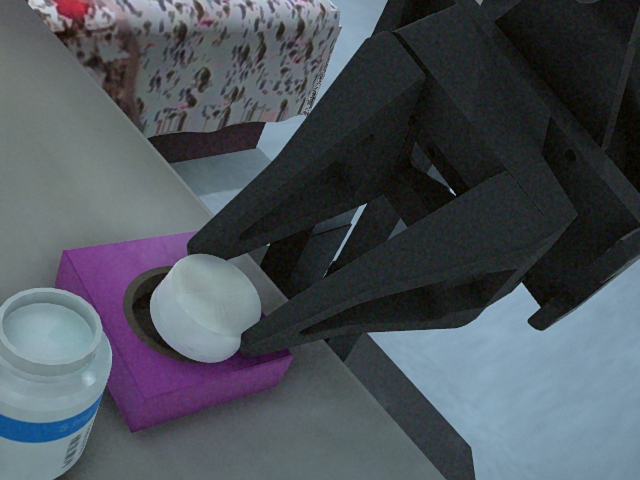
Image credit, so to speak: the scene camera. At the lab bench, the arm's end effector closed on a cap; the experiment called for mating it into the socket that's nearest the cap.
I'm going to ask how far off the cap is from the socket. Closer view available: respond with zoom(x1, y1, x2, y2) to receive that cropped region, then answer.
zoom(90, 180, 340, 430)
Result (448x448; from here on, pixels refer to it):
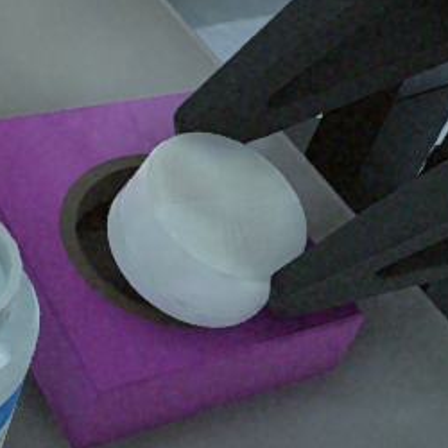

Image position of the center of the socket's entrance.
[175, 236]

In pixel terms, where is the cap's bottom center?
[192, 248]

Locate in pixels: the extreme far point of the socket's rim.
[201, 174]

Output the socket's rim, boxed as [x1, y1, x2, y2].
[75, 164, 269, 314]

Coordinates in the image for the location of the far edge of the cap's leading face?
[215, 190]

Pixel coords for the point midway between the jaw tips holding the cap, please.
[224, 217]

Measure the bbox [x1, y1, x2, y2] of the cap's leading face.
[107, 175, 271, 326]

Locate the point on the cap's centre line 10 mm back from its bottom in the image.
[223, 210]

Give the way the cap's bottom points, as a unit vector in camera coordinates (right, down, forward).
[-0.55, 0.62, 0.56]

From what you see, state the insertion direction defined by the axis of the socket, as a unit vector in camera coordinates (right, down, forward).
[-0.37, 0.72, 0.59]

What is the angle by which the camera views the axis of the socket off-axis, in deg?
44.9°

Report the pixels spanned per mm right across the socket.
6.5

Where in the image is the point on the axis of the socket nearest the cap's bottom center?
[180, 223]

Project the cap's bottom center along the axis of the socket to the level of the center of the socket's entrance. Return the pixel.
[186, 261]

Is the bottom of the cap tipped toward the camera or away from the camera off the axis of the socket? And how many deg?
Away, 0.3°

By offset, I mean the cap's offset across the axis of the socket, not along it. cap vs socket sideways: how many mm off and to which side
3 mm, right

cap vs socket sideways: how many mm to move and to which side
3 mm, left

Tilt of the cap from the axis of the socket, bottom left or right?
Left

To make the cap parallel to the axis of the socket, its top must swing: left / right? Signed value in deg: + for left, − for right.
11.9

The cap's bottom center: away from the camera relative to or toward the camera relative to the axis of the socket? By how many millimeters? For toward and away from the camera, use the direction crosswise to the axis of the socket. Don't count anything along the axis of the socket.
Toward, 4 mm

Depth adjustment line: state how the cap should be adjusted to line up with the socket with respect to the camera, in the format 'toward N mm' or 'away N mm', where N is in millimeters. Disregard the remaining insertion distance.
away 4 mm
